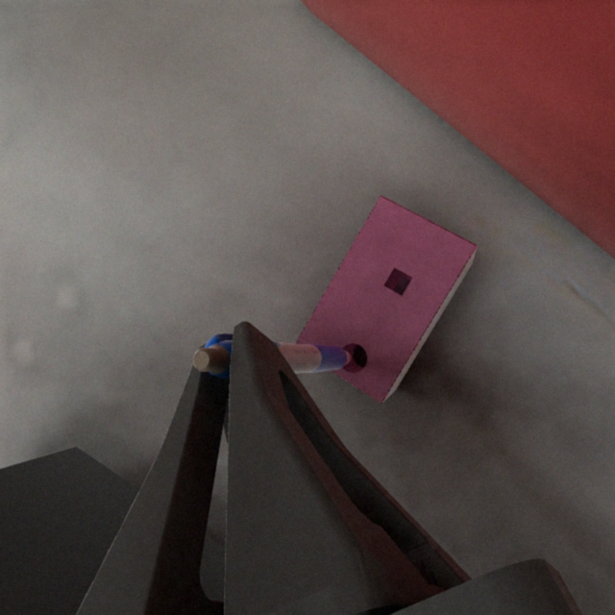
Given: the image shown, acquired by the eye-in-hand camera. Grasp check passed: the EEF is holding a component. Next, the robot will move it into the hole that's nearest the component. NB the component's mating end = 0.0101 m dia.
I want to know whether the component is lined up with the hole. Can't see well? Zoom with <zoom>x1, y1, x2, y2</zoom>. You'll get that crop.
<zoom>290, 300, 390, 400</zoom>
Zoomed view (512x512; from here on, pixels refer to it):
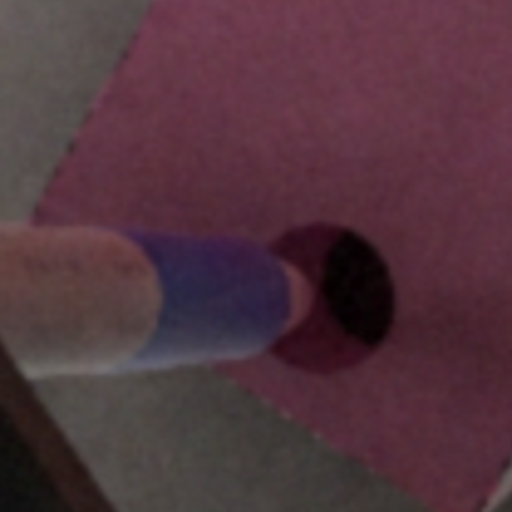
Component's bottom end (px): (290,296)
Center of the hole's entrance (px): (320,298)
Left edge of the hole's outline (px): (245,297)
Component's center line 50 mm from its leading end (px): (135,297)
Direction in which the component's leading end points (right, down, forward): [0.30, 0.09, 0.95]
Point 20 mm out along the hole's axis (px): (276,309)
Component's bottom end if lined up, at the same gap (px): (314,300)
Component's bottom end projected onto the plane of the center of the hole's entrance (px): (297,295)
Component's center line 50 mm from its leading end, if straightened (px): (156,327)

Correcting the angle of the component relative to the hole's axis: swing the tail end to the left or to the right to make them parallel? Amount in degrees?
Right, 2 degrees

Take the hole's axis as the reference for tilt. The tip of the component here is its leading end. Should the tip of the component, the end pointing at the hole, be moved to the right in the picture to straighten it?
No

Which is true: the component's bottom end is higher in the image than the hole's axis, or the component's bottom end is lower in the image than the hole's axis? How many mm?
Higher, 0.3 mm

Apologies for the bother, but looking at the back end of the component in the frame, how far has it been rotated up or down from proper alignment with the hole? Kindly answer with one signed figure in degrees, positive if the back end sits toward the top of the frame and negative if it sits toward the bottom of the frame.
+3°
